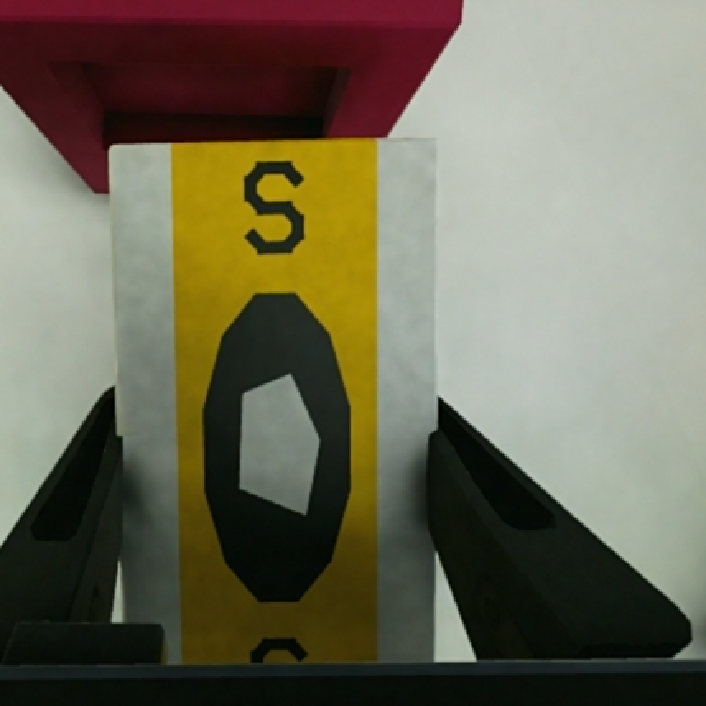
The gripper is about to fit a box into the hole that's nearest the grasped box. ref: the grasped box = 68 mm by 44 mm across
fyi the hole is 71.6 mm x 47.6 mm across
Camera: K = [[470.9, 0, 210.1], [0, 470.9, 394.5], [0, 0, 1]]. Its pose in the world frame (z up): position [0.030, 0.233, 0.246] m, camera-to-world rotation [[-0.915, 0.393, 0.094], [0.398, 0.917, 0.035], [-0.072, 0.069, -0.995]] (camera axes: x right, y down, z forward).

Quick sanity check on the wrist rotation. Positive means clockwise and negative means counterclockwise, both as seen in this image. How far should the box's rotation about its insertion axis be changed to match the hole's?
-3.0°

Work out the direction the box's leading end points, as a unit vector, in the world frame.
[-0.38, -0.92, -0.02]

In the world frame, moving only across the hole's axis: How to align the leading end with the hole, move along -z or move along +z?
-z

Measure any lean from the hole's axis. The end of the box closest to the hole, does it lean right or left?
It leans left.

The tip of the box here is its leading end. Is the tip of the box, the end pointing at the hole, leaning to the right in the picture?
No

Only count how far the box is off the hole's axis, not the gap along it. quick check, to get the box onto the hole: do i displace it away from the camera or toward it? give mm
away from the camera, 15.4 mm

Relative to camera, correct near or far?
Far

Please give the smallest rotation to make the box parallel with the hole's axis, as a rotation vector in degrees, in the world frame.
[-1, 0, -5]

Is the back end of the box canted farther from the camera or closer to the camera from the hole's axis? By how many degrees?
Closer, 1.2°

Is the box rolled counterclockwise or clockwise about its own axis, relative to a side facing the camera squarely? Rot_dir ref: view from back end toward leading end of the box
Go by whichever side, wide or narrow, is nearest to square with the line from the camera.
Clockwise
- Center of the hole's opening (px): [203, 117]
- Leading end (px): [263, 181]
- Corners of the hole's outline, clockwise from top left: [43, 60], [353, 67], [319, 158], [103, 151]
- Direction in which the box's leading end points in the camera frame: [-0.02, -1.00, -0.05]
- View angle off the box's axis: 68.8°
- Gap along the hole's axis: 22.2 mm
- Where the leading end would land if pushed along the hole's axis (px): [269, 88]
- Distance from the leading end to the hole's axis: 22.7 mm
